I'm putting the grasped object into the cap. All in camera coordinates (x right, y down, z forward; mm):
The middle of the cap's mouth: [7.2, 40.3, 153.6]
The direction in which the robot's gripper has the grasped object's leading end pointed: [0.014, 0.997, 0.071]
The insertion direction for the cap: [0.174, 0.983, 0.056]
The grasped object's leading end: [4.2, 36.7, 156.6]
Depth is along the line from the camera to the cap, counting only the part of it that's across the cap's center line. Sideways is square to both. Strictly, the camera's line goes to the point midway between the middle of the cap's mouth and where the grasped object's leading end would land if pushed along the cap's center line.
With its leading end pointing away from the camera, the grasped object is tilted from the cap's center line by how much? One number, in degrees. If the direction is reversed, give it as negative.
1
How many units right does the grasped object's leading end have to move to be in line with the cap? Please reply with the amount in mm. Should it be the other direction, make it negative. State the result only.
2.3
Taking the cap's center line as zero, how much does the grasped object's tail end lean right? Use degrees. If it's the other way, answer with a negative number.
9
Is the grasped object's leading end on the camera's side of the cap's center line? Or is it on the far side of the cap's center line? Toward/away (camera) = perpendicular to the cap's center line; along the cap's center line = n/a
far side
